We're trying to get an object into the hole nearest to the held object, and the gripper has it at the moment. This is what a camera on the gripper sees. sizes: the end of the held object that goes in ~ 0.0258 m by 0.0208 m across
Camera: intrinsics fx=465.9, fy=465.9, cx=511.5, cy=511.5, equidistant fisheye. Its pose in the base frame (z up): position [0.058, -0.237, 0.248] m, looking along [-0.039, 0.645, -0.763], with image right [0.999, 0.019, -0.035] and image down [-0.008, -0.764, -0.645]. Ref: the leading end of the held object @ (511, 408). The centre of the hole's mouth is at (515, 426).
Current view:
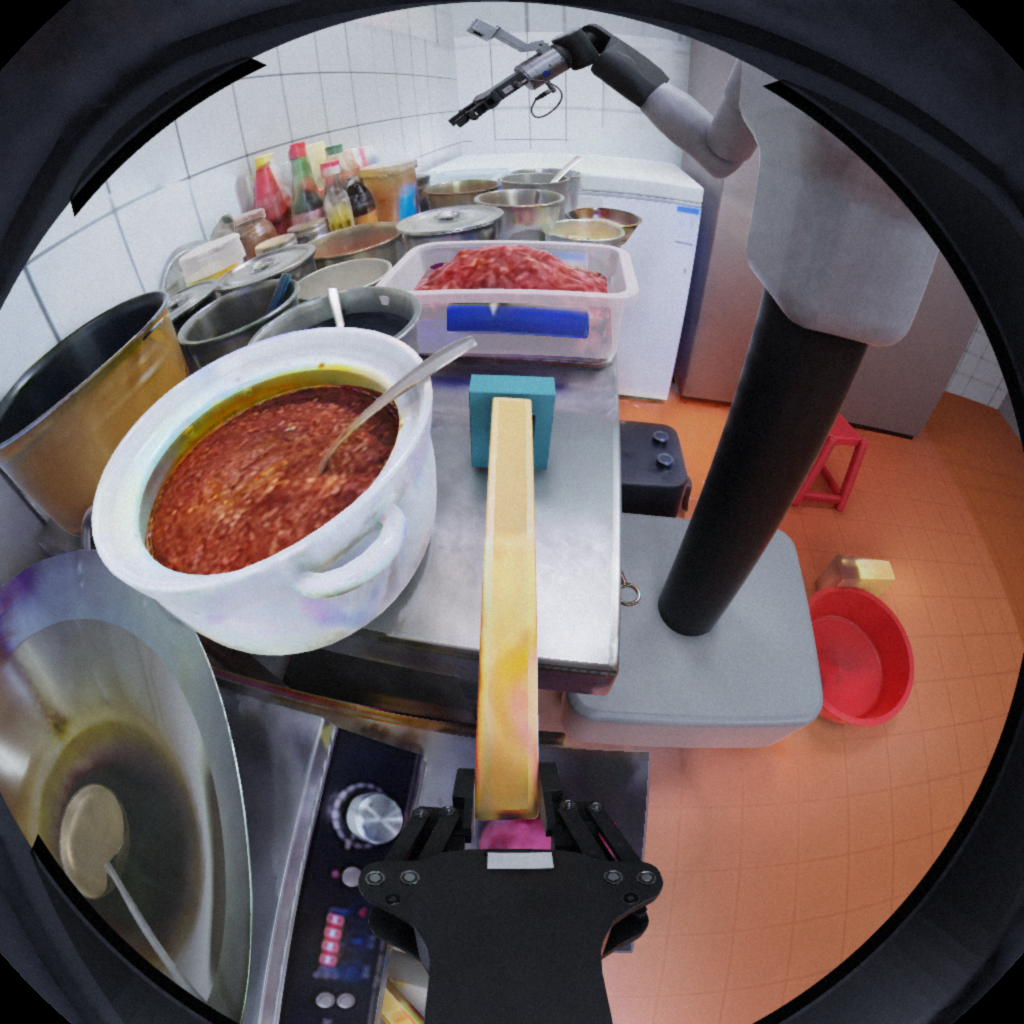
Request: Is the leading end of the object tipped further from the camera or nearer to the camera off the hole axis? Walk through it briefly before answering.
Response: Leading end at (511, 408)
50 mm back along its center line: (510, 464)
If it were straight, that would be at (509, 459)
The difference has a component of 5.3 px further from the camera
At about 1.22 px/mm, that's 5.3 / 1.22 = 4.3 mm
Its tail end leans asin(4.3 / 50) = 5° that way, so its leading end points nearer to the camera
So: nearer

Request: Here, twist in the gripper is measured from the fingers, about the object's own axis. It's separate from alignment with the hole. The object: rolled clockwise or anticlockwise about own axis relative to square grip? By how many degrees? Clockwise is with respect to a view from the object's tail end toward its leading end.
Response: clockwise, 2°

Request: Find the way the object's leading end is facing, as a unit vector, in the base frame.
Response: [-0.01, 1.00, 0.09]

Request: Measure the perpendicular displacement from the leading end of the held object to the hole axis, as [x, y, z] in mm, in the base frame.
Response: [2.3, 0.0, -17.5]

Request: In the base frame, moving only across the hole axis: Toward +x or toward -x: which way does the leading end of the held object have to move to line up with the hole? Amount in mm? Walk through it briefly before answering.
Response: Move to the right ≈ 3.2 mm, along [1.00, 0.00, -0.05]
Move further from the camera ≈ 17.4 mm, along [-0.05, 0.00, -1.00]
x: 3.2 × 1.0 + 17.4 × -0.05 = 2.3 mm
So: +x, 2.3 mm

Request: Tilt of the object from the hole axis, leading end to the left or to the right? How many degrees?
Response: left, 1°

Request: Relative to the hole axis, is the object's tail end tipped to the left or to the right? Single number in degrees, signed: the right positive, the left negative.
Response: +1

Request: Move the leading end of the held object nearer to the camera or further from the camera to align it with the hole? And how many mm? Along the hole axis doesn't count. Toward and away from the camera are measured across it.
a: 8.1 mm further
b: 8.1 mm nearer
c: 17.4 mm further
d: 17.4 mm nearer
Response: c

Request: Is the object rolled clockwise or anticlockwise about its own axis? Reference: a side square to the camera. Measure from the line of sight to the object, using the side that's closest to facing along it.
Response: clockwise

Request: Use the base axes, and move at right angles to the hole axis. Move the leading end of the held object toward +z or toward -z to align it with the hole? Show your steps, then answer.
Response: Move to the right ≈ 3.2 mm, along [1.00, 0.00, -0.05]
Move further from the camera ≈ 17.4 mm, along [-0.05, 0.00, -1.00]
z: 3.2 × -0.05 + 17.4 × -1.0 = -17.6 mm
So: -z

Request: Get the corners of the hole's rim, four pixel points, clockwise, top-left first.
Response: (496, 413), (535, 415), (533, 439), (495, 438)

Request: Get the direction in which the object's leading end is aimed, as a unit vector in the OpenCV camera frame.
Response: [0.01, -0.82, 0.58]

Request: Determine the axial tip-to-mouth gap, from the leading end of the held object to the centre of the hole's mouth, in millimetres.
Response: 1.8 mm

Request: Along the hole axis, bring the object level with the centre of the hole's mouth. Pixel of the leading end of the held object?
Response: (511, 406)

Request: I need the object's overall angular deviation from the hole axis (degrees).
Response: 5°
